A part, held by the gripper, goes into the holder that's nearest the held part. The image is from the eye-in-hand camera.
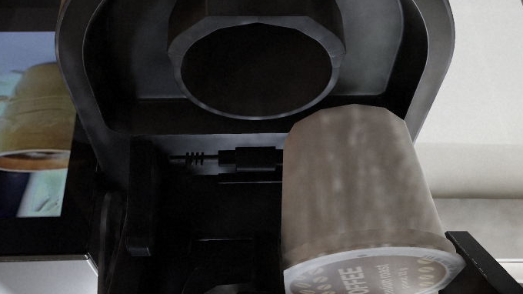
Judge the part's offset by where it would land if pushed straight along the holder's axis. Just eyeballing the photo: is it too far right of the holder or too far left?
It's too far right.

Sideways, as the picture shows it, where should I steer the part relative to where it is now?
Further left

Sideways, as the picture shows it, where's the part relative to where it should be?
Too far right

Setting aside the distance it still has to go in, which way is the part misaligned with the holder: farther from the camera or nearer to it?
Farther

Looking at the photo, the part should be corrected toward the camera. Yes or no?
Yes

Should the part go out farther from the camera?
No

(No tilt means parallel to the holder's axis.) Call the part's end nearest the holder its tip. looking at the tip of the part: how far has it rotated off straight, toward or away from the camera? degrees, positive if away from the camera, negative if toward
-2°

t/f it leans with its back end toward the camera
false
